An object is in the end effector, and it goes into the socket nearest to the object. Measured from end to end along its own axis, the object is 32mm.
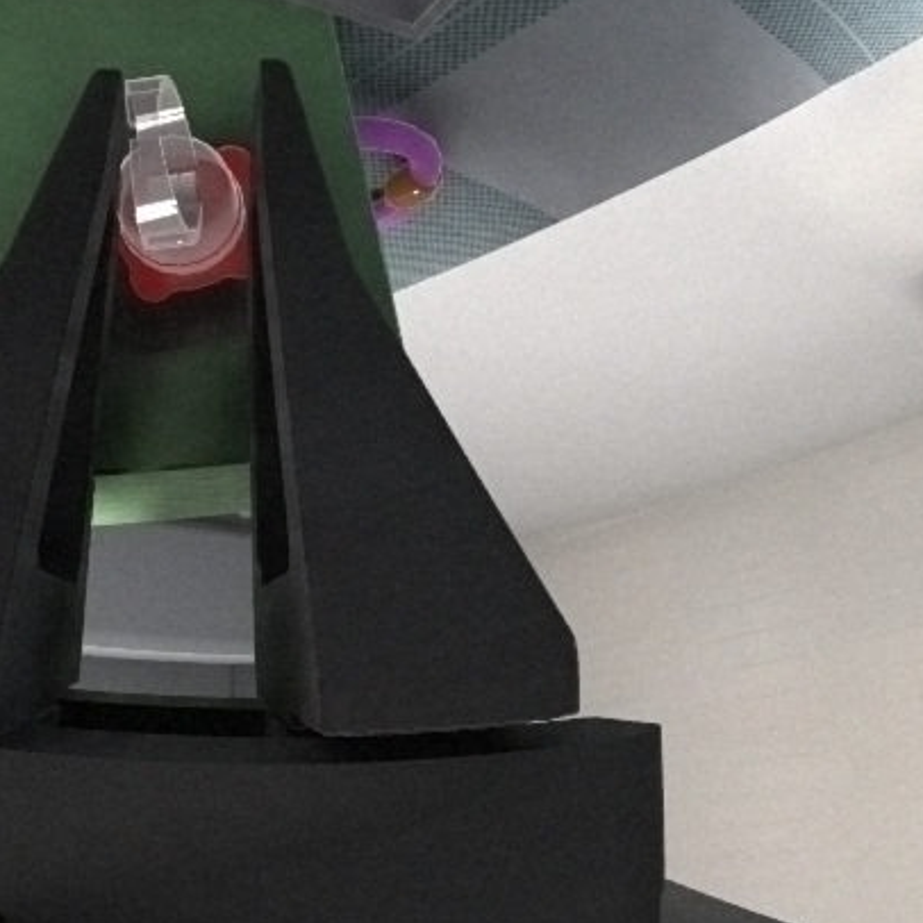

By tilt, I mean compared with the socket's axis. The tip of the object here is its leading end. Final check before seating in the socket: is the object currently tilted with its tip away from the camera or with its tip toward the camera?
It is tilted with its tip 9° away from the camera.
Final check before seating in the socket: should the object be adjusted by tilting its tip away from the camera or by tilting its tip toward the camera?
It should be adjusted by tilting its tip 9° toward the camera.
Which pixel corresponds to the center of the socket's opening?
(190, 237)
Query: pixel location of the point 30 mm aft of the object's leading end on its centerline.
(148, 135)
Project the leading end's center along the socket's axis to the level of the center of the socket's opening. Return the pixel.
(187, 235)
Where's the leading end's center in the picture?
(187, 221)
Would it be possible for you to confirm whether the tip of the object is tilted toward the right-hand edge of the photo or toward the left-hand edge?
It is tilted toward the right-hand edge.
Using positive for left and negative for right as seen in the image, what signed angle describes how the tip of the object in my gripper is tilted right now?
-9°
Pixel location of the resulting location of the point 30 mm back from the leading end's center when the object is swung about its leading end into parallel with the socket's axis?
(191, 99)
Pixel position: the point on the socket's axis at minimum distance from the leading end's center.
(190, 223)
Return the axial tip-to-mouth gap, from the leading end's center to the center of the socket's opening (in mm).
4.2 mm
